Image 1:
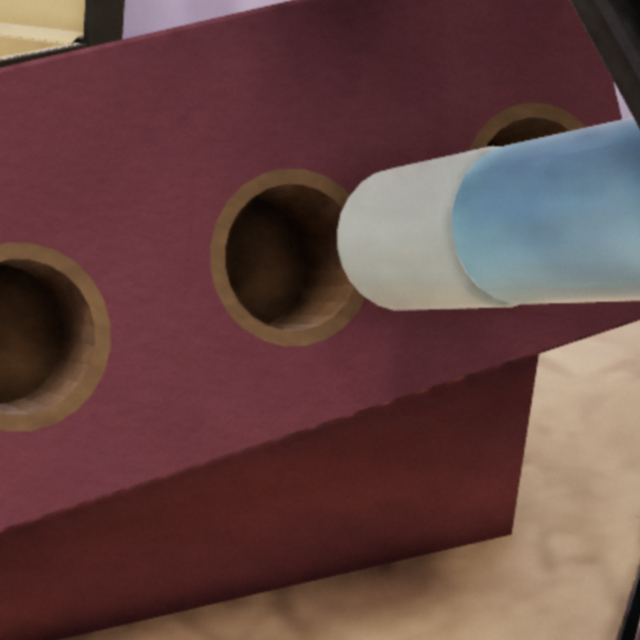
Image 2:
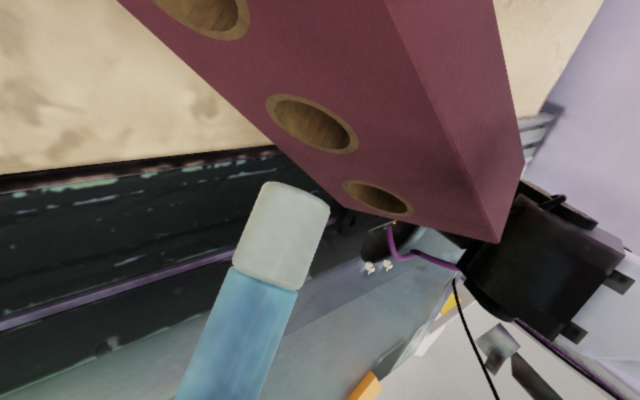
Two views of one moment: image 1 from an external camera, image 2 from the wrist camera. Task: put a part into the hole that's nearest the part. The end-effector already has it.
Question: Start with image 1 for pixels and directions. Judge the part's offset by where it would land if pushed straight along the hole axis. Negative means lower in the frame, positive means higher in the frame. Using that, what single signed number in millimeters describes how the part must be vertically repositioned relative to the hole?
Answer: -1 mm
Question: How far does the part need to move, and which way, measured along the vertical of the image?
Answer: 1 mm toward the bottom
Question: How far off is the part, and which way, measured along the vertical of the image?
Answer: 1 mm toward the top
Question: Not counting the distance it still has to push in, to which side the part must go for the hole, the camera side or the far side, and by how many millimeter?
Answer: To the camera side, 7 mm.
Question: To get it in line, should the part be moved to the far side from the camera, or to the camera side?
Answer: To the camera side, 7 mm.
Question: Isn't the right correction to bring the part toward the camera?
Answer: Yes
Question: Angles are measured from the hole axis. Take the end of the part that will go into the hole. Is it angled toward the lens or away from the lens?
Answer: Toward the lens
